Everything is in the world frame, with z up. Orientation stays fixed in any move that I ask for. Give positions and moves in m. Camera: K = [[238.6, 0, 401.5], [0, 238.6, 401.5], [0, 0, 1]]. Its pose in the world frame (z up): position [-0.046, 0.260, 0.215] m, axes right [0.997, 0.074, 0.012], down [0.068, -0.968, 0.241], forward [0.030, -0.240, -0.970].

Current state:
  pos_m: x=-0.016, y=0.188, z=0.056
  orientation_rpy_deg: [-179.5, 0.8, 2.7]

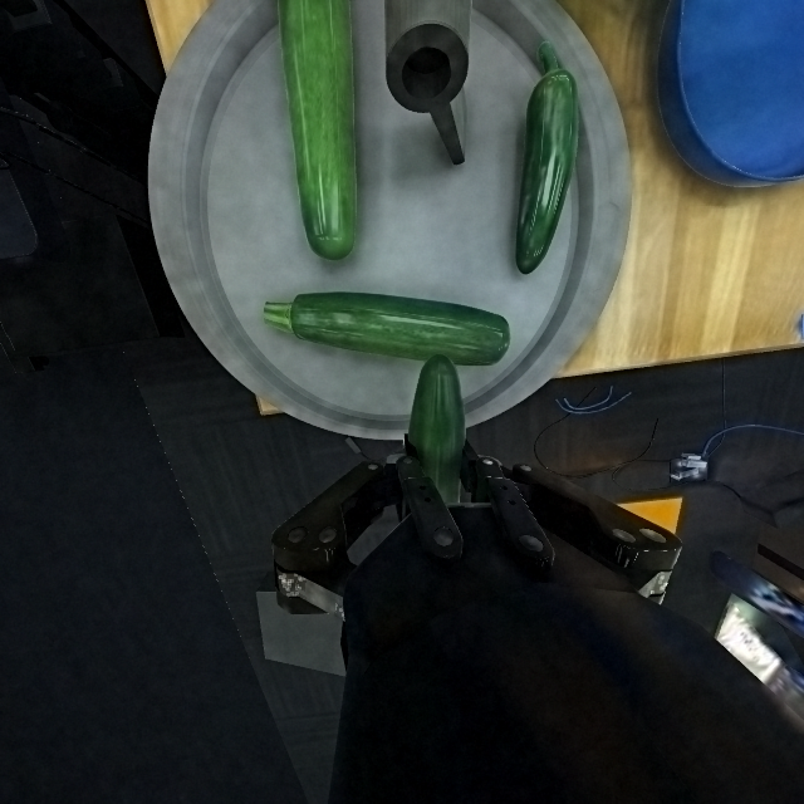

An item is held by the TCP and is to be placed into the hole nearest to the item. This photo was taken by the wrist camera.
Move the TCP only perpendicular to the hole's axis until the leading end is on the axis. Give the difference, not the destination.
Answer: x=-0.011, y=-0.001, z=-0.004
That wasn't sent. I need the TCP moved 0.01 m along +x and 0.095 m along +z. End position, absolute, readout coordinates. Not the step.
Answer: x=-0.006, y=0.188, z=0.151
